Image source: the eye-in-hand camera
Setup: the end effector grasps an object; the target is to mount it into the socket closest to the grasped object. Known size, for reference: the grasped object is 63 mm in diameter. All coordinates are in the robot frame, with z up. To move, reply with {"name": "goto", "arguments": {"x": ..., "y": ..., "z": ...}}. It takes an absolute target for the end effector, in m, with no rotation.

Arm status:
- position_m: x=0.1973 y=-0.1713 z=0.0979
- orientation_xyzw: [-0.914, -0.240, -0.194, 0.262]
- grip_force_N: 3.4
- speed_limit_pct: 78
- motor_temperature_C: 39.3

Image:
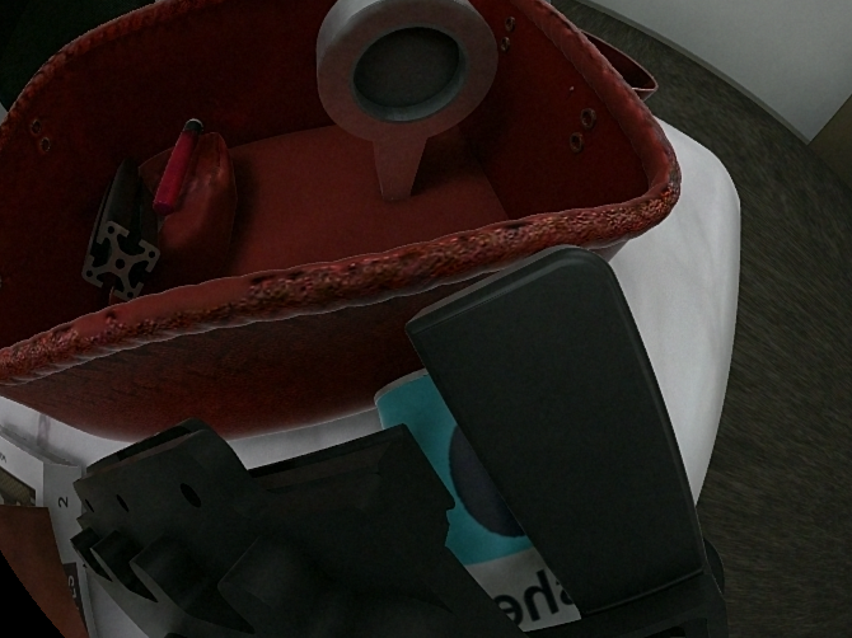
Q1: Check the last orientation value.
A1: [-0.914, -0.240, -0.194, 0.262]
